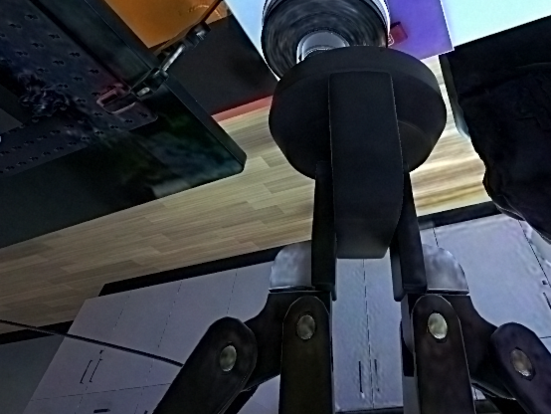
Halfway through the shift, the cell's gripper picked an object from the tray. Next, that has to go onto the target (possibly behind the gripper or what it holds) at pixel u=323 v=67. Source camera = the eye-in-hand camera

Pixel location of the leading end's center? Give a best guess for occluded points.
[355, 105]

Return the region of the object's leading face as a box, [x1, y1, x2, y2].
[272, 45, 439, 147]

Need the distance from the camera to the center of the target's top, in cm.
16.7 cm

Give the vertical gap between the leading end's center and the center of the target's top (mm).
28 mm

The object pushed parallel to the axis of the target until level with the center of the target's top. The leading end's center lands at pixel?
[353, 69]

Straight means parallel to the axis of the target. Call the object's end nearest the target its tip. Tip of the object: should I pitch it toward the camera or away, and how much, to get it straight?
Away, 9.6°

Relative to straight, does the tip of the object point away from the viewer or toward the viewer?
toward

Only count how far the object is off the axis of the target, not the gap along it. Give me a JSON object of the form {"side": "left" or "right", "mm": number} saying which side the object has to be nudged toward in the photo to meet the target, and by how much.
{"side": "left", "mm": 16}

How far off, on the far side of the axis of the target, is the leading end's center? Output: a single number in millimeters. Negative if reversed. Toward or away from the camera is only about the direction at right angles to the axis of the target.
1
